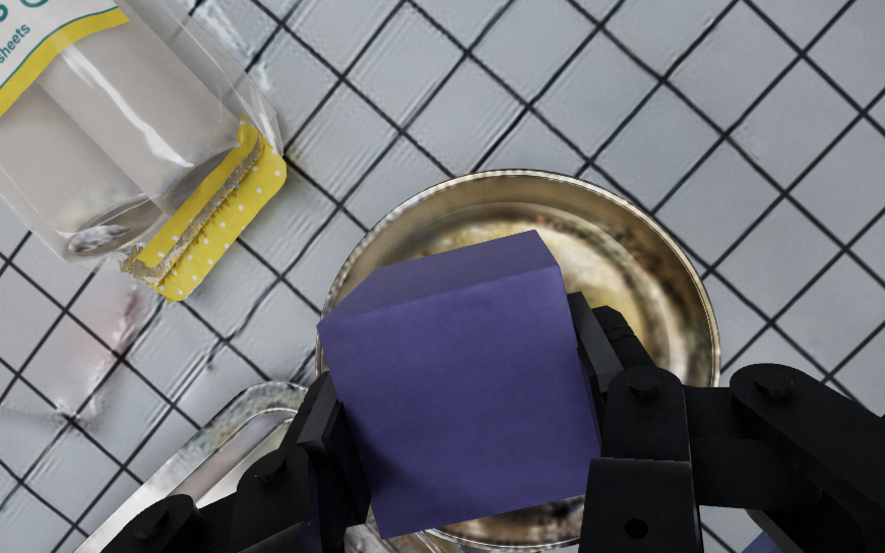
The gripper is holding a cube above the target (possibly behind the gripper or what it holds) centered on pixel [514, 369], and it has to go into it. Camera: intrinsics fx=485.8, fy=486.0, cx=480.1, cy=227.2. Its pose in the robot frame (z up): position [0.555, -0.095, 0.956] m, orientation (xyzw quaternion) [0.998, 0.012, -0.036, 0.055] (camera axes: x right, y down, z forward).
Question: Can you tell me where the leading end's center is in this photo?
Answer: [474, 326]

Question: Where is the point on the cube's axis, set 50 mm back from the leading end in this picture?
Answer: [467, 406]

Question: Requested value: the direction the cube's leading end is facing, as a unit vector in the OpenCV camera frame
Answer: [0.01, -0.14, 0.99]

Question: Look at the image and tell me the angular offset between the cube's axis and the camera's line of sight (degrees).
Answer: 19°

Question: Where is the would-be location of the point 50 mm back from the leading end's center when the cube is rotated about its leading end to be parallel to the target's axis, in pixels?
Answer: [453, 399]

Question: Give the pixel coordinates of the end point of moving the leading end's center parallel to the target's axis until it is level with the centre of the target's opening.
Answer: [478, 310]

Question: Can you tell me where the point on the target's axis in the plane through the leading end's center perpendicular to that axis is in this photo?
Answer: [514, 391]

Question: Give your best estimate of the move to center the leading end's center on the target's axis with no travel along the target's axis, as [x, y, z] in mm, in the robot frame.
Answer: [13.0, -20.7, 0.0]

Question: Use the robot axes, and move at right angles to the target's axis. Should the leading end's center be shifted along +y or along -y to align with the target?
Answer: -y

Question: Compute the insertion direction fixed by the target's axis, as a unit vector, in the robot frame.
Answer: [0.00, 0.00, -1.00]

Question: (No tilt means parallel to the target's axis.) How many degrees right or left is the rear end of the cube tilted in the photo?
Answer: 3° right.

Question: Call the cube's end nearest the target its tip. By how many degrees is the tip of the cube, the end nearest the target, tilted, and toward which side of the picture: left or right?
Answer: 3° to the left

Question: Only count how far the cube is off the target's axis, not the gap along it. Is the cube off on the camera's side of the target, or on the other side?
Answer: the camera's side

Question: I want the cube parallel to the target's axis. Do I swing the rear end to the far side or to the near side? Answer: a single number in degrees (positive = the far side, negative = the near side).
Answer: -1

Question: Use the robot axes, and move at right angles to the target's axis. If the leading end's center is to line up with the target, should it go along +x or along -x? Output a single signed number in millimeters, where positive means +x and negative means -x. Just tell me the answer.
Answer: 13.0
